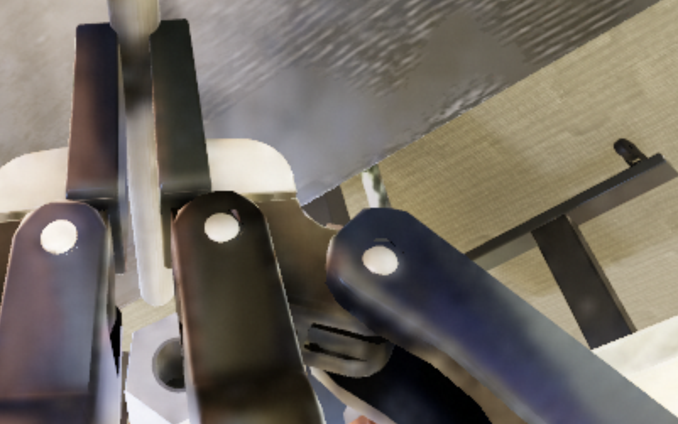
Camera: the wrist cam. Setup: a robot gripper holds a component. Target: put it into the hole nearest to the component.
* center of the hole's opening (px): (179, 364)
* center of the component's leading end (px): (157, 291)
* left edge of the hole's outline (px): (155, 366)
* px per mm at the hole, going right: 3.6
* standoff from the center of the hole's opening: 31 mm
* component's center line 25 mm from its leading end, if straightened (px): (153, 237)
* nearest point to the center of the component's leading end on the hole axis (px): (176, 309)
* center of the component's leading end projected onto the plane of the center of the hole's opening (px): (161, 347)

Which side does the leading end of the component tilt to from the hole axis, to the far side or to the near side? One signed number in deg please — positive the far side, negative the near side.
0

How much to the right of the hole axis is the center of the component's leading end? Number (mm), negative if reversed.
-4

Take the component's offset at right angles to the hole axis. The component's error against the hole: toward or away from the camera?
Away
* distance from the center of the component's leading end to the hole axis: 7 mm
